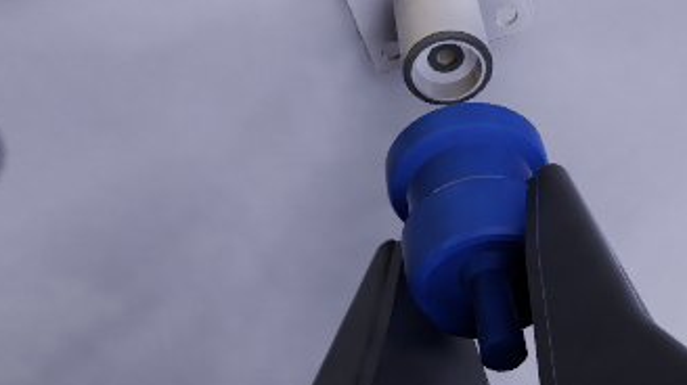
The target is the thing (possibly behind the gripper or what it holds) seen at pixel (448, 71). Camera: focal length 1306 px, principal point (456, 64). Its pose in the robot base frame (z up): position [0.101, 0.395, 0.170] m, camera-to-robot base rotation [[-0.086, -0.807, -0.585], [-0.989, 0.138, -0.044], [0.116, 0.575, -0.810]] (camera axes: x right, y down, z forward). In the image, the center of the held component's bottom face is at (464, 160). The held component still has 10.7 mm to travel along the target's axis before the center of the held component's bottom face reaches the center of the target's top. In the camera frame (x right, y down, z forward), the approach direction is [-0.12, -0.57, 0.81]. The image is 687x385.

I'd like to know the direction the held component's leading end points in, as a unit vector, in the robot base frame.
[0.06, 0.01, -1.00]
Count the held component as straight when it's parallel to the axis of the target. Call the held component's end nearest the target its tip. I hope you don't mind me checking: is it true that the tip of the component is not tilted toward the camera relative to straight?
No
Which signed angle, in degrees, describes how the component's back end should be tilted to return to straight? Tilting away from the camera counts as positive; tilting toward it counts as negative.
-3.3°
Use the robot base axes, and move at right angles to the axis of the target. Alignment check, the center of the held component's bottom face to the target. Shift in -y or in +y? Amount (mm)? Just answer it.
0 mm
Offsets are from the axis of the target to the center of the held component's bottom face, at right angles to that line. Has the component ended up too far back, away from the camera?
Yes
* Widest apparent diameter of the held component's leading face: 161 px
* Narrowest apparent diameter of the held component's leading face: 117 px
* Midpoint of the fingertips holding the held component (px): (510, 258)
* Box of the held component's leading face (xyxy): [384, 98, 543, 217]
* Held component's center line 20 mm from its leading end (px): (501, 340)
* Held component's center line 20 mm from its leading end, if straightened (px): (497, 331)
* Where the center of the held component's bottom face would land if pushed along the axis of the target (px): (450, 87)
